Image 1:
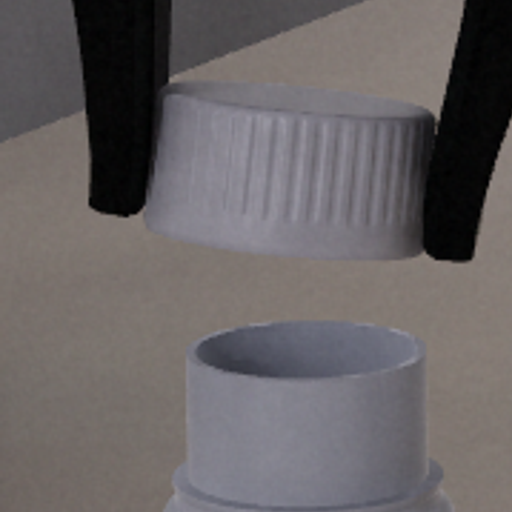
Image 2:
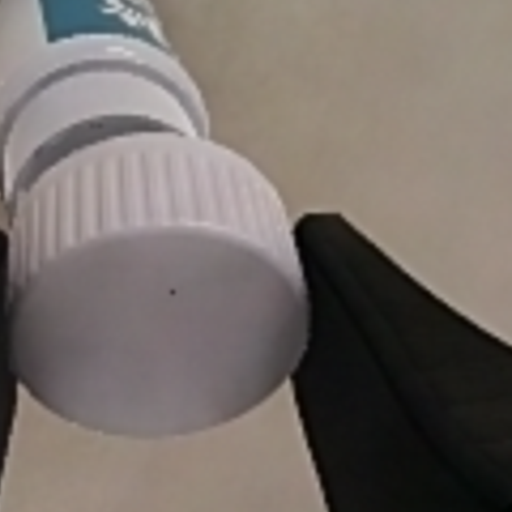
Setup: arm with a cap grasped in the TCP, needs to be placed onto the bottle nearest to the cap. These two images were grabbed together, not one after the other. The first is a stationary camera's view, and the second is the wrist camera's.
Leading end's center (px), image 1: x=284, y=239
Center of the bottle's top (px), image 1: x=306, y=349
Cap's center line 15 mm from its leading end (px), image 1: x=295, y=122
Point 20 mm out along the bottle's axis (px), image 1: x=304, y=197
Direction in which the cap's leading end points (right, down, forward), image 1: [-0.11, 0.99, 0.11]
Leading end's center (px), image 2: x=149, y=247
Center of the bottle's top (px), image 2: x=115, y=211
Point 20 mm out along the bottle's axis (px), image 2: x=137, y=289
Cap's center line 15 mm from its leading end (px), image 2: x=157, y=327
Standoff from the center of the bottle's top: 15 mm
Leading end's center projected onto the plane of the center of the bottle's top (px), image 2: x=131, y=191
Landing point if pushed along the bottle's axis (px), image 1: x=286, y=355
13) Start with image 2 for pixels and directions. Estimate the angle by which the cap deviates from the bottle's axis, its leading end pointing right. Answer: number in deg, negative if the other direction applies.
+7.2
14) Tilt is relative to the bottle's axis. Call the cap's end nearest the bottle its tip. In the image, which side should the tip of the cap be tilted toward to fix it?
Left
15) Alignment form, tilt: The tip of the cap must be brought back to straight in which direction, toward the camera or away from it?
The tip must be brought back 5.4° away from the camera.
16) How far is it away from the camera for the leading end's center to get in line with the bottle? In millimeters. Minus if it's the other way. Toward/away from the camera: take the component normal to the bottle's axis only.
+2
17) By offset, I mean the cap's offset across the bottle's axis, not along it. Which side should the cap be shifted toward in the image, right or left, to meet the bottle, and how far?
Left, 3 mm
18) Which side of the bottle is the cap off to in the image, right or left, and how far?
Right, 3 mm
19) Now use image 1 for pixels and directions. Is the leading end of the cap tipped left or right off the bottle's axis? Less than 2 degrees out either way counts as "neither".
Left
